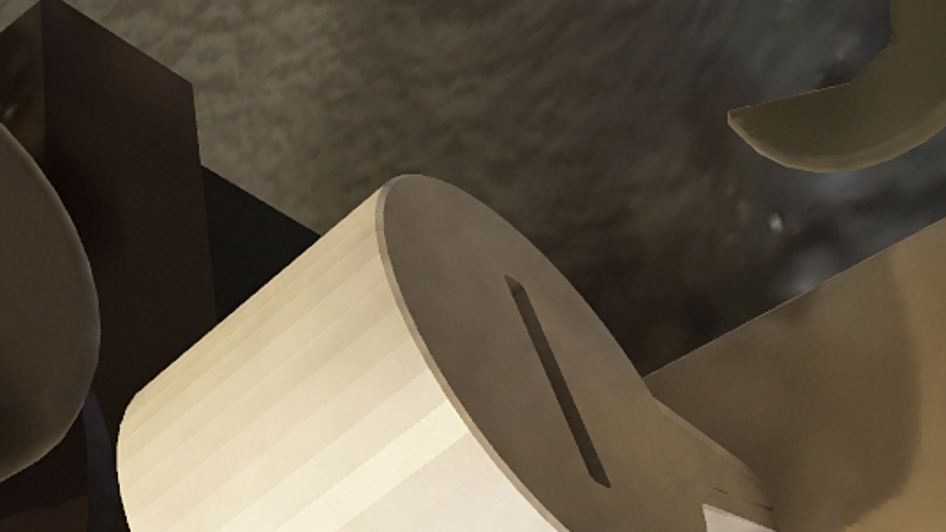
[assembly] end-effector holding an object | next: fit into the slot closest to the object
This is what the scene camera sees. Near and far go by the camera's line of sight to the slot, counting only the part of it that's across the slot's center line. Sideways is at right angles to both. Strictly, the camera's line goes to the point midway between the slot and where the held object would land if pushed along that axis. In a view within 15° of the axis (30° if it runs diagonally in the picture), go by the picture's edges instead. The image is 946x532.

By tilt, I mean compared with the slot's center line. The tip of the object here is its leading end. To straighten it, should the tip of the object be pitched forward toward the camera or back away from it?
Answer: The tip should be pitched forward toward the camera.

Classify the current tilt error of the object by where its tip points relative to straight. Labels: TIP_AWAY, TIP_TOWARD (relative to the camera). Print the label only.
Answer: TIP_AWAY

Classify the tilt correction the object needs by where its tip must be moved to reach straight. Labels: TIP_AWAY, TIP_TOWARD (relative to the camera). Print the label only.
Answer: TIP_TOWARD

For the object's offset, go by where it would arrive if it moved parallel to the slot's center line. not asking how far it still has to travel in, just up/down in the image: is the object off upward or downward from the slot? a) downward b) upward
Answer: b

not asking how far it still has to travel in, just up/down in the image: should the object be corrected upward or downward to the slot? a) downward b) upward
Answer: a

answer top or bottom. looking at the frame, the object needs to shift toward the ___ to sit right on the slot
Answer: bottom

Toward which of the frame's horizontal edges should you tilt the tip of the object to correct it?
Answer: Toward the bottom edge

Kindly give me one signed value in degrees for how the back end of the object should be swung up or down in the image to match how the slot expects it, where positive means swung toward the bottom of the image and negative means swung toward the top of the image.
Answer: -24°

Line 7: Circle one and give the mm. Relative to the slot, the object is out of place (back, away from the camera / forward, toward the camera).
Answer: Forward, toward the camera, 12.2 mm

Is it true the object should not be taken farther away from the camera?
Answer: No

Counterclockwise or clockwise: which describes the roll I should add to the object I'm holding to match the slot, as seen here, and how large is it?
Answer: Clockwise, 2°.

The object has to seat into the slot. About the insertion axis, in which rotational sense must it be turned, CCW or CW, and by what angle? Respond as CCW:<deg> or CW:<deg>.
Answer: CW:2
